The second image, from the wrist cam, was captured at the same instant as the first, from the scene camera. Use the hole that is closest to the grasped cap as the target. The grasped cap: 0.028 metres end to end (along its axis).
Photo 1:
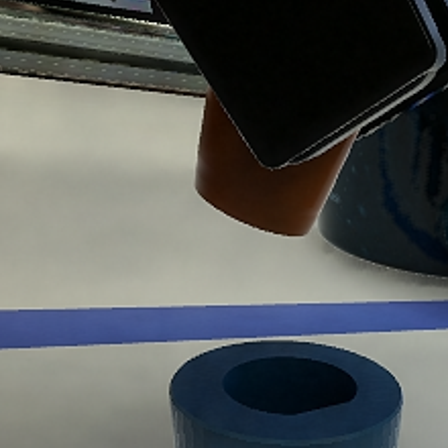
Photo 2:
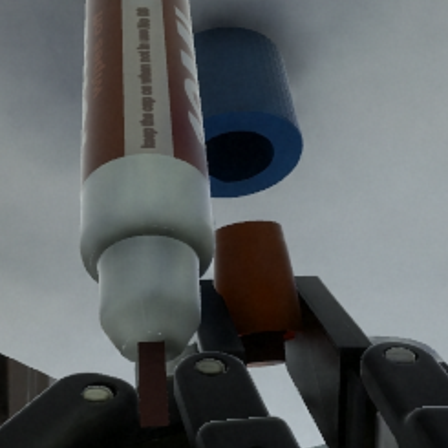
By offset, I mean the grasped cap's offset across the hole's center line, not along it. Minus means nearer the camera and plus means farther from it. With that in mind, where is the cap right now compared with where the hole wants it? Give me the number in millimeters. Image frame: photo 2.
-5 mm
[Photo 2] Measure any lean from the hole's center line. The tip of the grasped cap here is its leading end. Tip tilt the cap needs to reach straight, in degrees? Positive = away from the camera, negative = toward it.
+17.5°
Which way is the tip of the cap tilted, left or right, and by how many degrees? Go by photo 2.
Right, 2.7 degrees
